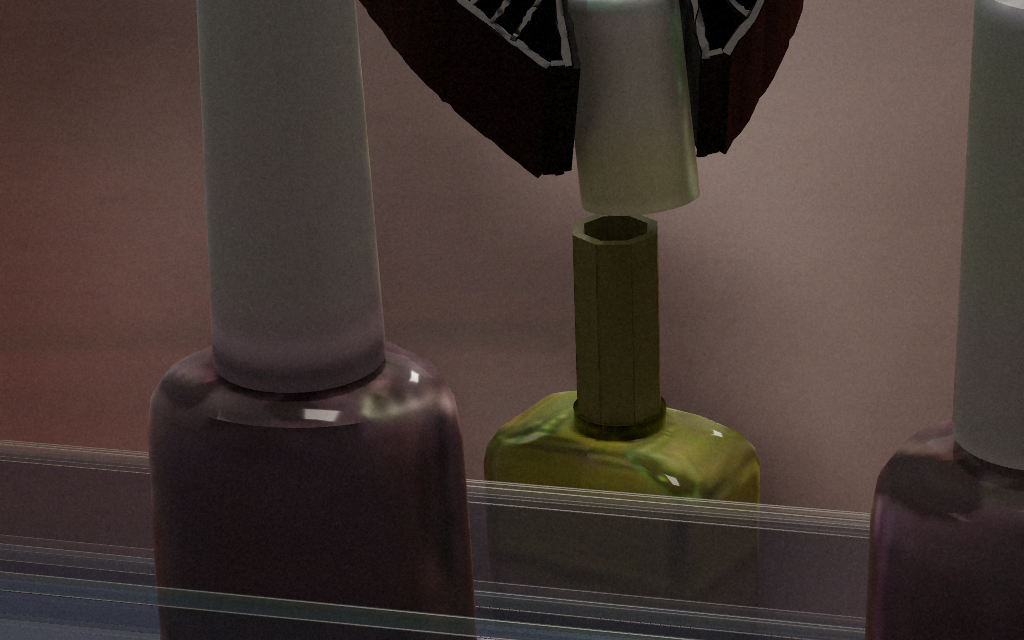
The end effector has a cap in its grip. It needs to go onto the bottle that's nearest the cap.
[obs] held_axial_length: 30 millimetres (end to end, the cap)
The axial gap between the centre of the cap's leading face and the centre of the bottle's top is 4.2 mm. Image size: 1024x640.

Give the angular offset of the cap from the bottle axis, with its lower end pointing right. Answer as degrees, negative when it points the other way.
5
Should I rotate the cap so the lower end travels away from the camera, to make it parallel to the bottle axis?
Yes
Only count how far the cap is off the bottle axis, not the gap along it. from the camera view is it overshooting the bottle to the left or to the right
to the right
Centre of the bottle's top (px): [615, 228]
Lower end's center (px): [640, 198]
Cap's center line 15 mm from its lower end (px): [629, 91]
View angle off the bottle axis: 67°
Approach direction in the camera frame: [0.03, 0.91, 0.41]
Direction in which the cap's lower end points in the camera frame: [0.12, 0.95, 0.30]
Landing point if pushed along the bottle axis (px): [641, 226]
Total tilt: 8°
